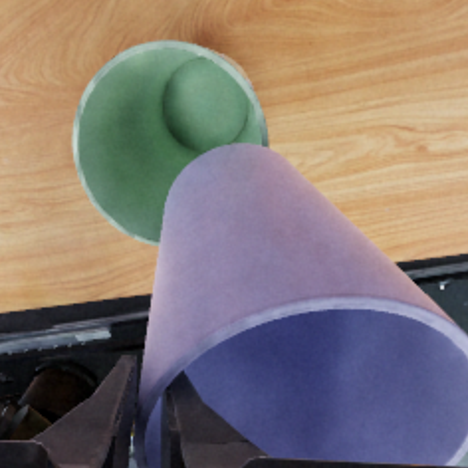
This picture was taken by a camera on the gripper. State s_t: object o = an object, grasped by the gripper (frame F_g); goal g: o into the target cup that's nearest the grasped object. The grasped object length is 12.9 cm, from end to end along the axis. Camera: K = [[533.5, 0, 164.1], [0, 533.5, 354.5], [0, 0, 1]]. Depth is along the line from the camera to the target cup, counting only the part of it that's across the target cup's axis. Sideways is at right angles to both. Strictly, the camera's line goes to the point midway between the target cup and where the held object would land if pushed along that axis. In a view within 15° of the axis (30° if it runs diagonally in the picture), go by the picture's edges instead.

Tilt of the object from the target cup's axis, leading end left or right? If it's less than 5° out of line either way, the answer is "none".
Left
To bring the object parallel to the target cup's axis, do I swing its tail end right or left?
Left
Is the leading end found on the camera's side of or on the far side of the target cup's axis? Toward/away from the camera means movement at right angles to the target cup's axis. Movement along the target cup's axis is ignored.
Far side
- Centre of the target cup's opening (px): [167, 155]
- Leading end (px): [234, 212]
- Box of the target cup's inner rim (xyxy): [78, 49, 262, 241]
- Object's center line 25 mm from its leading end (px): [242, 241]
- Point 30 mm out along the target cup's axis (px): [152, 173]
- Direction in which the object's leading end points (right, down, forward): [-0.04, -0.65, 0.76]
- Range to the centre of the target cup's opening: 25.2 cm
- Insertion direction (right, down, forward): [0.20, -0.55, 0.81]
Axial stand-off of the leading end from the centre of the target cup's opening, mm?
Unclear from this far: roughly 1 to 27 mm. A closer look would settle it.
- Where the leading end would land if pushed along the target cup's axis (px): [236, 203]
